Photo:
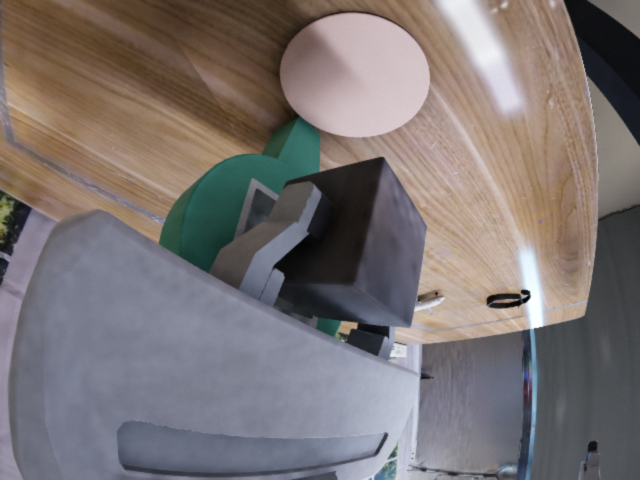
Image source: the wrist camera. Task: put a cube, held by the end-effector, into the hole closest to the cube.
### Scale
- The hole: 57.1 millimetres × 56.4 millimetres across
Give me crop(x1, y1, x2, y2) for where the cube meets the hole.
crop(140, 80, 400, 340)
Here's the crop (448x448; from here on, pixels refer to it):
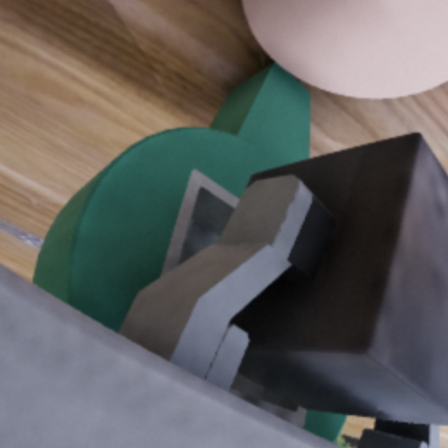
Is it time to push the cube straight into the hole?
Not yet. Swing the cube's tail end 10° toward the top of the picture, pivoting on its leading end. Twist it 4° anticlockwise, as seen from its tail end. Then slide it straight in.
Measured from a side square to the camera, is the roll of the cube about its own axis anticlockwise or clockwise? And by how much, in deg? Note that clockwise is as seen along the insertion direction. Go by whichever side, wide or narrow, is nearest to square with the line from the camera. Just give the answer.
Clockwise, 30°
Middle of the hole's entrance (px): (248,302)
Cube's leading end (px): (278,296)
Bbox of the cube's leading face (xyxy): [180, 172, 347, 409]
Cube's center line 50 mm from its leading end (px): (430,289)
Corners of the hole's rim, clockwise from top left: (200,185), (316,263), (297,412), (154,358)
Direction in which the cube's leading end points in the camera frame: [-0.77, 0.06, 0.64]
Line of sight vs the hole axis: 44°
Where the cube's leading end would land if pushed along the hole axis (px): (248,305)
